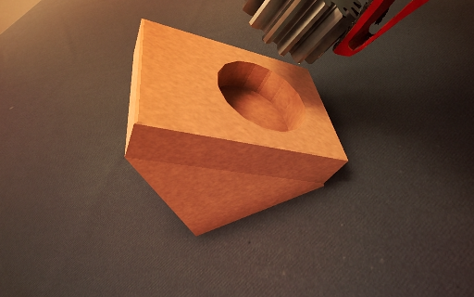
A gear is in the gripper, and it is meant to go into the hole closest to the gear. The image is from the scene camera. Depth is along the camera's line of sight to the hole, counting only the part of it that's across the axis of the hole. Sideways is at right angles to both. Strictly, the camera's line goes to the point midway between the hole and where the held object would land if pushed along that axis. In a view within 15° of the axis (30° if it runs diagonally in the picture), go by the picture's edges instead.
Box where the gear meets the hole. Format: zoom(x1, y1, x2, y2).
zoom(140, 0, 360, 220)
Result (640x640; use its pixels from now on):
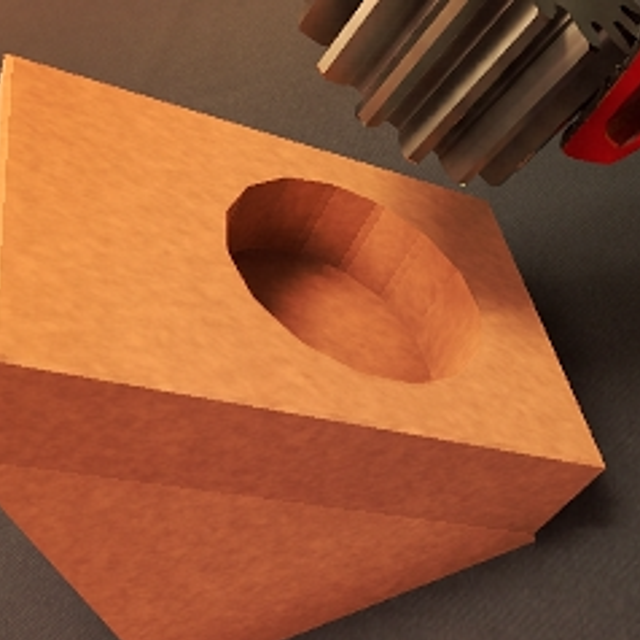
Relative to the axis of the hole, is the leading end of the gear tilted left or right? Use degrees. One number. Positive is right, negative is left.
-10
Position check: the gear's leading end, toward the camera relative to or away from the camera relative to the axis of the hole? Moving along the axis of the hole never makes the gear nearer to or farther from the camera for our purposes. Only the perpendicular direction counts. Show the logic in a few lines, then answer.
Leading end at (413, 76), hole at (358, 273)
Gap along the axis ≈ 21.7 mm
Pushed straight in, it lands at (348, 190)
Its miss has a component of 64.4 px away from the camera
Scale that way ≈ 3.29 px/mm
Offset = 64.4 / 3.29 = 19.6 mm
Final answer: Away
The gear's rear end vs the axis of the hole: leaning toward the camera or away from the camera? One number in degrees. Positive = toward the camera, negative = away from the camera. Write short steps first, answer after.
If it were straight, the gear would be seen about 69° from end-on
It's seen about 65° from end-on
Its rear end leans 69 - 65 = 4° toward the camera, so its leading end points away from the camera
Final answer: +4
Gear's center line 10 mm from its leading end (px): (457, 23)
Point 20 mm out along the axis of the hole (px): (426, 166)
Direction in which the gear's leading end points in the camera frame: [-0.53, 0.48, 0.71]
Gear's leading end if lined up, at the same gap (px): (432, 155)
